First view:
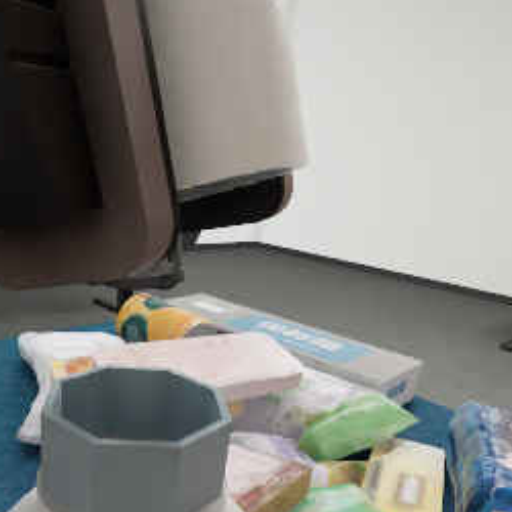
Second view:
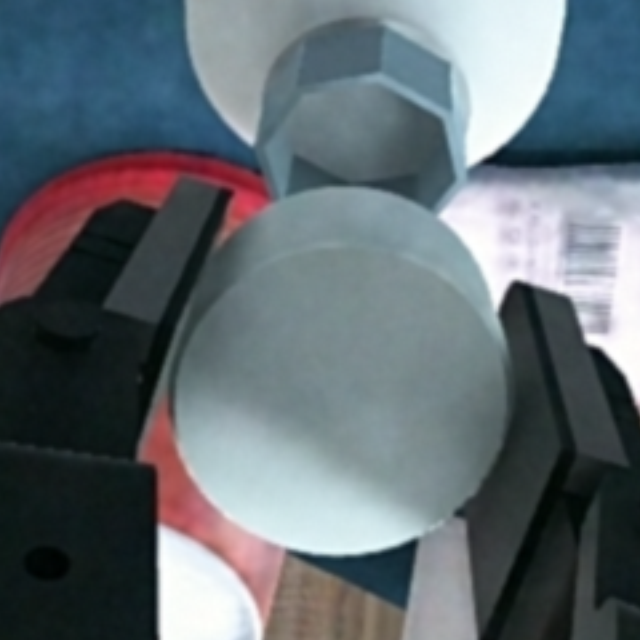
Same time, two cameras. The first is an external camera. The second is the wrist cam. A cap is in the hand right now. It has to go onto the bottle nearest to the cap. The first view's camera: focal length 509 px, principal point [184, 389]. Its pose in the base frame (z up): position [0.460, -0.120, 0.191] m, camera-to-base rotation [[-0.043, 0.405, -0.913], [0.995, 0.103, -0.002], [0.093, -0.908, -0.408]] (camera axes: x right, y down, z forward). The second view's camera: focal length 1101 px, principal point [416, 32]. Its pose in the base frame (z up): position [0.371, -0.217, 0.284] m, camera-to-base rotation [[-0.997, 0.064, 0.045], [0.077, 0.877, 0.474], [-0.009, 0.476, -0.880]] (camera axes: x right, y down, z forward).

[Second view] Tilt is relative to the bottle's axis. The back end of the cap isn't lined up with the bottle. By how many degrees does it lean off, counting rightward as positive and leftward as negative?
+2°
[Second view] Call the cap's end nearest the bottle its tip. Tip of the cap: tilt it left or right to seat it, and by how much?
Right by 2°
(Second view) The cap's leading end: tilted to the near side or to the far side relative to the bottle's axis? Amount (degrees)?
19° to the far side
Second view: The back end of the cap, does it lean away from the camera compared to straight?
No
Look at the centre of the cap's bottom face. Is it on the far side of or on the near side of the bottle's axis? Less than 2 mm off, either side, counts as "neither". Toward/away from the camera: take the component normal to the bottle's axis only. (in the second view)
far side
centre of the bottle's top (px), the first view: [138, 399]
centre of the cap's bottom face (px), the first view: [171, 199]
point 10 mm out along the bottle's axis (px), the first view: [142, 339]
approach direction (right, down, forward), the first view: [-0.09, 0.91, 0.41]
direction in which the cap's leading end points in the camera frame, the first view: [0.22, 0.93, 0.30]
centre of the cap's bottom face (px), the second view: [343, 332]
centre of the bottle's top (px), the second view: [361, 164]
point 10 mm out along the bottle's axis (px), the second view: [357, 208]
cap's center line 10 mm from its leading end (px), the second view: [342, 372]
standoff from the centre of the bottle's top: 30.2 mm
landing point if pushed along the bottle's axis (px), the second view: [357, 180]
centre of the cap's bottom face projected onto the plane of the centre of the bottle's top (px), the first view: [155, 403]
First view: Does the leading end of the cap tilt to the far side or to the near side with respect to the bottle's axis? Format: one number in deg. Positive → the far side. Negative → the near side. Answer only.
-7
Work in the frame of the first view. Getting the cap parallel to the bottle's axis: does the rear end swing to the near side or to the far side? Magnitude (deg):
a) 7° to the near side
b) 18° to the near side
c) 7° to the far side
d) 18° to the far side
a
